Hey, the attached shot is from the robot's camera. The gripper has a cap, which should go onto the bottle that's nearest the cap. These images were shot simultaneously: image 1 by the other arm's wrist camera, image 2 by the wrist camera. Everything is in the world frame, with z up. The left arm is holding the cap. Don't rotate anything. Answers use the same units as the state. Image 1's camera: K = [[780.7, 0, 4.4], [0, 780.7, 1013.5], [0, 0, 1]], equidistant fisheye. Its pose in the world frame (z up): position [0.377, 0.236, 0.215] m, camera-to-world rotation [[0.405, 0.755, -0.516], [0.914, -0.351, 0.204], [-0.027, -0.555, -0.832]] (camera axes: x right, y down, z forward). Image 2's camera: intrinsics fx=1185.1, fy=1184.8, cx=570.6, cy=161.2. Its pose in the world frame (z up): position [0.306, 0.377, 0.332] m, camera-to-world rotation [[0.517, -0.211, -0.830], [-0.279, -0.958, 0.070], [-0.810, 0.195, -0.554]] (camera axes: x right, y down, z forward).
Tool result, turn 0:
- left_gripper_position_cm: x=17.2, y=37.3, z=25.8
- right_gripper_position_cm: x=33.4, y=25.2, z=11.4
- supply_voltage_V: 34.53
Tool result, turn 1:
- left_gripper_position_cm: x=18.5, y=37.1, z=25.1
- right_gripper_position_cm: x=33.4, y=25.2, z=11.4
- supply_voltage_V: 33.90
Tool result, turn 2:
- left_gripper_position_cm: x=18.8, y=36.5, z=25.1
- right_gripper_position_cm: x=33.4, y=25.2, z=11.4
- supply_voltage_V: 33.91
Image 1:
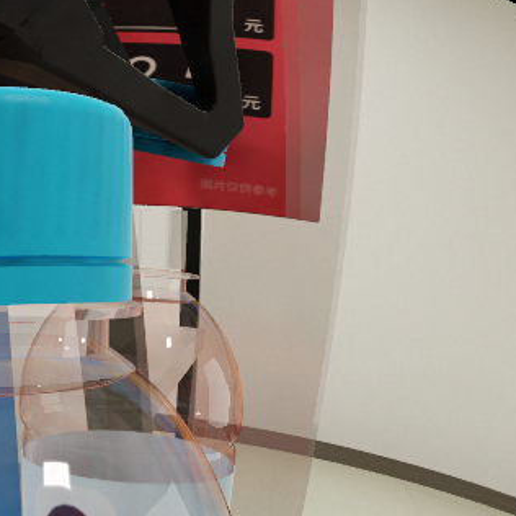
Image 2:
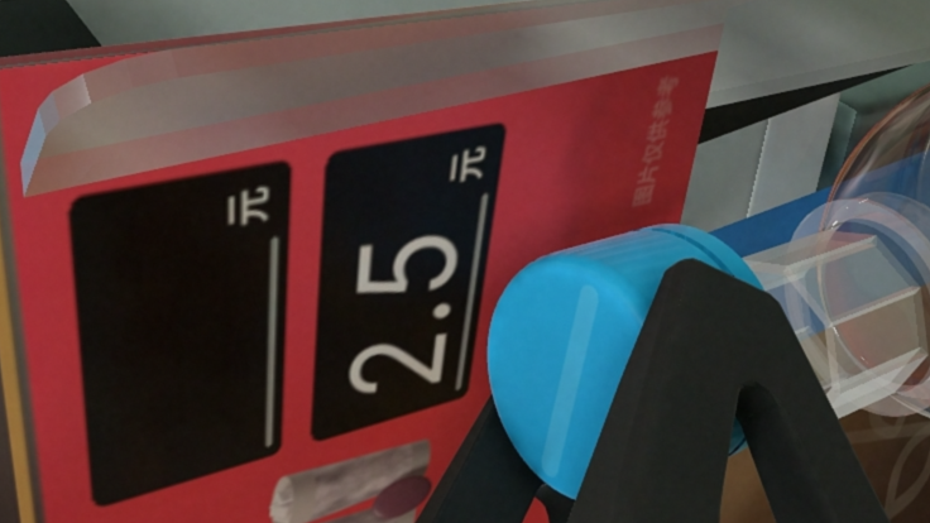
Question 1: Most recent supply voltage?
33.91 V
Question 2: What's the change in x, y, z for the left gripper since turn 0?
x=1.6, y=-0.8, z=-0.7
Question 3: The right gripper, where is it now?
x=33.4, y=25.2, z=11.4
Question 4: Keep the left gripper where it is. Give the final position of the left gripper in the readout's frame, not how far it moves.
x=18.8, y=36.5, z=25.1
